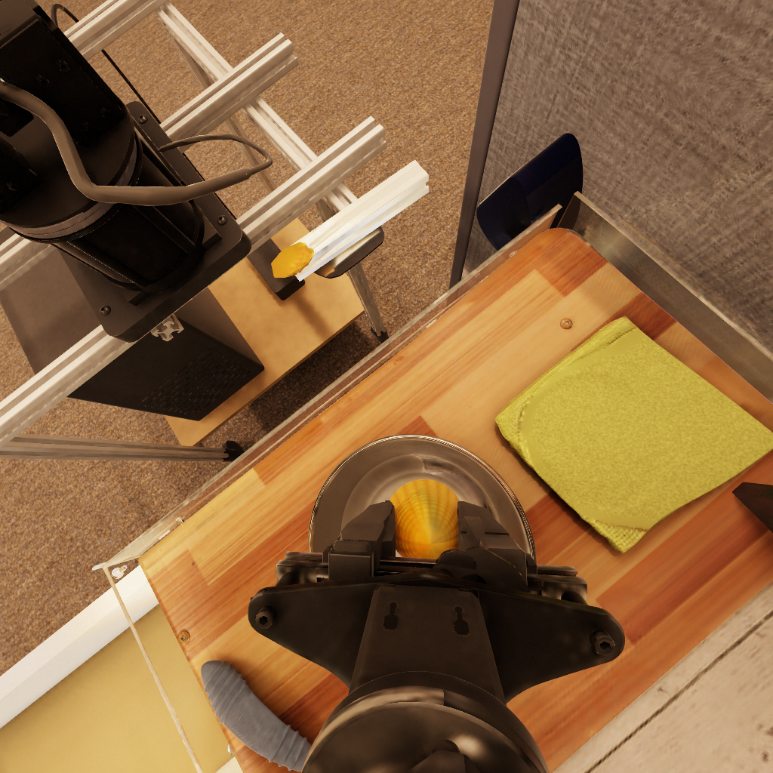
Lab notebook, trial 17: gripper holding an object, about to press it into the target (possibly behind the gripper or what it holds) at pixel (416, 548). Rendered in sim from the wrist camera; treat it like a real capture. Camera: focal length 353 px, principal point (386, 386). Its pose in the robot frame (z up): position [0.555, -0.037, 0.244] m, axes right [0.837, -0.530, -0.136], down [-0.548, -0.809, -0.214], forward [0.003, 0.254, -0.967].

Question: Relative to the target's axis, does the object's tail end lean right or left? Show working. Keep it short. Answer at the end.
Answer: Leading end at (424, 520)
30 mm back along its center line: (428, 535)
If it were straight, that would be at (422, 531)
The difference has a component of 5.7 px right
At about 2.39 px/mm, that's 5.7 / 2.39 = 2.4 mm
Its tail end leans asin(2.4 / 30) = 5° that way, so its leading end points left
Answer: Right

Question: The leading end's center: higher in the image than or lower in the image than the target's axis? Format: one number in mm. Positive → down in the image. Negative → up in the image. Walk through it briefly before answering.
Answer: Leading end at (424, 520), target at (416, 548)
Gap along the axis ≈ 6.9 mm
Pushed straight in, it lands at (425, 518)
Its miss has a component of 29.7 px up in the image
Scale that way ≈ 2.05 px/mm
Offset = 29.7 / 2.05 = 14.5 mm
Answer: -14.5

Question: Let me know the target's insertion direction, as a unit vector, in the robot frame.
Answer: [0.00, 0.00, -1.00]

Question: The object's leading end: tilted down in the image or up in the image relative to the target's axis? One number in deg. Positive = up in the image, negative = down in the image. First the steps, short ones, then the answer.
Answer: Leading end at (424, 520)
30 mm back along its center line: (428, 535)
If it were straight, that would be at (422, 531)
The difference has a component of 4.2 px down in the image
At about 2.53 px/mm, that's 4.2 / 2.53 = 1.7 mm
Its tail end leans asin(1.7 / 30) = 3° that way, so its leading end points up in the image
Answer: 3

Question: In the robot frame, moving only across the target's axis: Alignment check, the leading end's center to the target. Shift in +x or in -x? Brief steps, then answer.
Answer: Move right ≈ -4.8 mm, along [0.84, -0.54, 0.00]
Move down in the image ≈ 14.5 mm, along [-0.54, -0.84, 0.00]
x: -4.8 × 0.84 + 14.5 × -0.54 = -11.9 mm
Answer: -x

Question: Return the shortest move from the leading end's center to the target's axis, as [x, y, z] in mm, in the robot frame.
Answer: [-11.8, -9.7, 0.0]

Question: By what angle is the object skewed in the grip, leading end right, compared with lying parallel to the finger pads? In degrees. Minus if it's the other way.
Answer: -3
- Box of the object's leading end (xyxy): [384, 479, 465, 563]
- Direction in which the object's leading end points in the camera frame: [0.06, 0.16, 0.99]
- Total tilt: 6°
